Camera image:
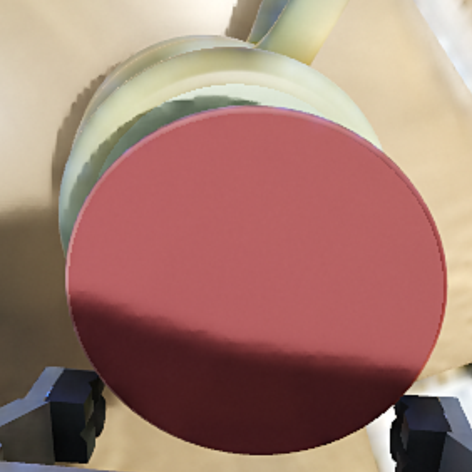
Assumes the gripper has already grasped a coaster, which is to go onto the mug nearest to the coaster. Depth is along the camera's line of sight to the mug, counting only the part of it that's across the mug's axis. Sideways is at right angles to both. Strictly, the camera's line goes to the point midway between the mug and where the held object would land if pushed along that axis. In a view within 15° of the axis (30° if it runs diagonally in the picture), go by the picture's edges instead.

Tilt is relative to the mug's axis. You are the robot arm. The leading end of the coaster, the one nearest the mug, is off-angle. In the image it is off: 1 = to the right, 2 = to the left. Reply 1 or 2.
1
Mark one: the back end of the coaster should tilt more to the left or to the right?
right
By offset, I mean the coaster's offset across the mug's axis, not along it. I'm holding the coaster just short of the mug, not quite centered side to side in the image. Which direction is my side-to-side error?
Leftward.
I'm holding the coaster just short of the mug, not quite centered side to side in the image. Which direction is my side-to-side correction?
Rightward.
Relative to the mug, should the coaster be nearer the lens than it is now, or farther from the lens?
Nearer
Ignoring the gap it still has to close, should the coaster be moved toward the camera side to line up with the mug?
Yes
